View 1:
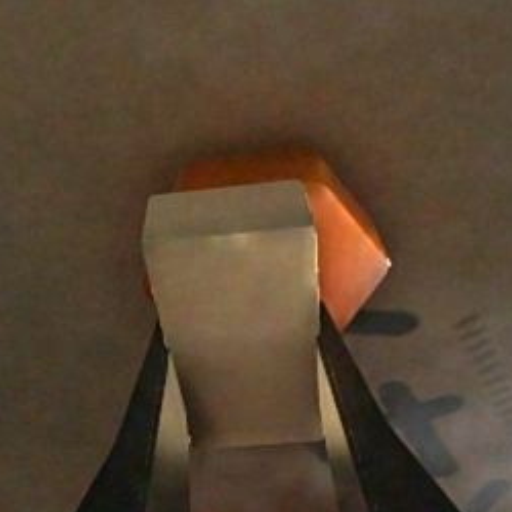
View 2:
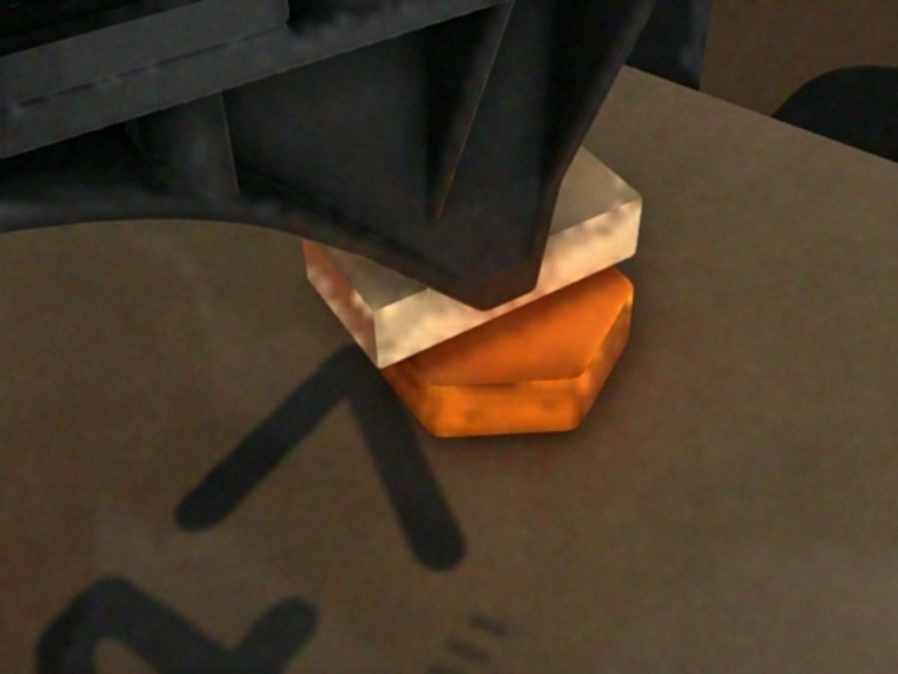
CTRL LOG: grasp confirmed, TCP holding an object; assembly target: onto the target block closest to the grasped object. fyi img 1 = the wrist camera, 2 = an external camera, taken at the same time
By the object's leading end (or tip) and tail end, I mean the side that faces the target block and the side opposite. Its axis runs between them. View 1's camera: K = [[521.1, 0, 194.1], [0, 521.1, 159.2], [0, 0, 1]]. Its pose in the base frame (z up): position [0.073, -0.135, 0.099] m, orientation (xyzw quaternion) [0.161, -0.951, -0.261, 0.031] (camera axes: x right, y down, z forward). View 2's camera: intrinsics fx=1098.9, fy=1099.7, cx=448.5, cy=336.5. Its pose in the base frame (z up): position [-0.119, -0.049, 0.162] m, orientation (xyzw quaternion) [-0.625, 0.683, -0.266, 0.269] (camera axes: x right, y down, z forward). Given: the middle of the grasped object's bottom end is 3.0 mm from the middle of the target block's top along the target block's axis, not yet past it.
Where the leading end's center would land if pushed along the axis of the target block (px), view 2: [473, 279]
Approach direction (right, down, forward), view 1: [0.02, -0.51, 0.86]
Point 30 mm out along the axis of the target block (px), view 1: [279, 406]
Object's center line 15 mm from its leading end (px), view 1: [244, 356]
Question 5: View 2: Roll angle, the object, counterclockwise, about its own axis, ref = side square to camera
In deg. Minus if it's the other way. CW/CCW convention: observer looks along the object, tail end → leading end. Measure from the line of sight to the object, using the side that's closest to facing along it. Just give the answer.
32
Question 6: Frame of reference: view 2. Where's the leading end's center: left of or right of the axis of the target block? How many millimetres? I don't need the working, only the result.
Left, 5 mm
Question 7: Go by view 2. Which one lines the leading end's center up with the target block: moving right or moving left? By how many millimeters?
Right, 5 mm
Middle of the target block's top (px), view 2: [496, 291]
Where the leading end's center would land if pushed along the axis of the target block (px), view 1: [239, 288]
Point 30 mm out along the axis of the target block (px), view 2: [496, 166]
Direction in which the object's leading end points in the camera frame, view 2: [0.02, 0.70, 0.71]
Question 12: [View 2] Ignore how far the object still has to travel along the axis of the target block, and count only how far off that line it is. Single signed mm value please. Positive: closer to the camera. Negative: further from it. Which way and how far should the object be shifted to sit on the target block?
4
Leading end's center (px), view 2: [472, 268]
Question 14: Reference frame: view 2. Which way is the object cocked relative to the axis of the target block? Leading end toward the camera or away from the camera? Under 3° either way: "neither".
neither
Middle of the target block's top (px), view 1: [263, 279]
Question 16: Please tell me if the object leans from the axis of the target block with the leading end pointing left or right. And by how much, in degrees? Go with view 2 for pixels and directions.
Left, 1°
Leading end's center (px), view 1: [239, 298]
